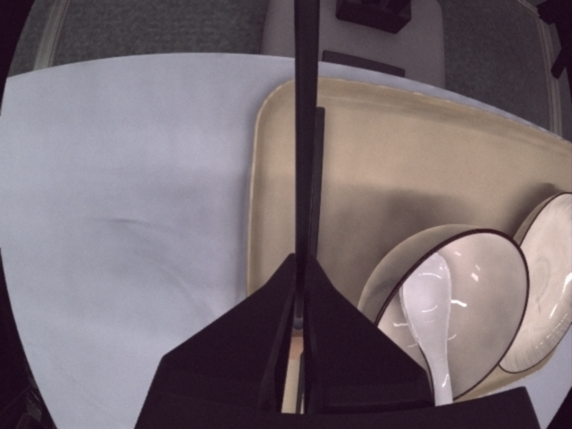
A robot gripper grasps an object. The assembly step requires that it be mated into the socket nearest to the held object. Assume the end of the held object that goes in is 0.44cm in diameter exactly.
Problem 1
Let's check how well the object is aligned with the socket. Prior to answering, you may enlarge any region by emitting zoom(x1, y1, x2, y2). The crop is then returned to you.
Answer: zoom(250, 270, 350, 370)
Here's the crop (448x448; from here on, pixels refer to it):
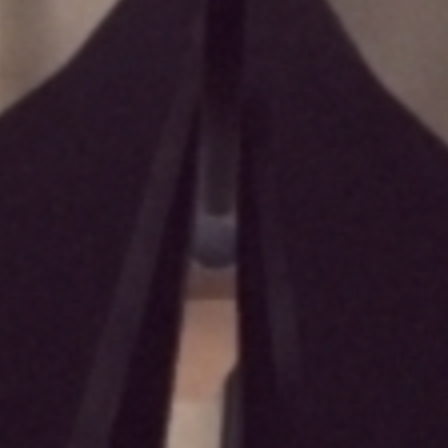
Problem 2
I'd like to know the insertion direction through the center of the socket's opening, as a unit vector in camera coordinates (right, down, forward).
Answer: [-0.10, 0.74, 0.66]
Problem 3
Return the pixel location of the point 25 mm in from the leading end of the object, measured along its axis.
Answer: (224, 74)
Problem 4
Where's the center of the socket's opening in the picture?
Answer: (214, 244)
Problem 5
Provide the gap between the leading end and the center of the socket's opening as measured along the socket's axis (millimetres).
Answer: 15 mm
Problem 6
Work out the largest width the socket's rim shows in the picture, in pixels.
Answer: 57 px
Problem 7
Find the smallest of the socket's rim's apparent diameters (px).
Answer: 49 px
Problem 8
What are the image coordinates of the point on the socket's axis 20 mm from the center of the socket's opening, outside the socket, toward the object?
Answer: (241, 160)
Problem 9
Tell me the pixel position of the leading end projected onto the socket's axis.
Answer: (234, 181)
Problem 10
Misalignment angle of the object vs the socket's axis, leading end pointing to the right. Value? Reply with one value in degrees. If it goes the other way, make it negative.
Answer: 7
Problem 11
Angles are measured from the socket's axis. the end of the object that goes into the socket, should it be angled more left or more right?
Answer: left
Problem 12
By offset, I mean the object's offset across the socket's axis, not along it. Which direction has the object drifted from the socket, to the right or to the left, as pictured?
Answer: It has drifted to the left.
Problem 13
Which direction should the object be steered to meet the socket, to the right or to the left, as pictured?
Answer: It should be steered to the right.
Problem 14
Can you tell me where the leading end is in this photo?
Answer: (218, 203)
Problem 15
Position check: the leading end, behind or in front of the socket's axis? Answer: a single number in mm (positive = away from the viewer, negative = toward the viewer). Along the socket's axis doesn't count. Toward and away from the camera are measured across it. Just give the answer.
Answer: -3
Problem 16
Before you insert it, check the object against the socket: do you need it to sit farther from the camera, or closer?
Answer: Farther
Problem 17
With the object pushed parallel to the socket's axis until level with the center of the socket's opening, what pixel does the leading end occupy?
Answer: (199, 265)
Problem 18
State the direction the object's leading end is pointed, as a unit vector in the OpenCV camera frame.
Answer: [0.02, 0.75, 0.66]
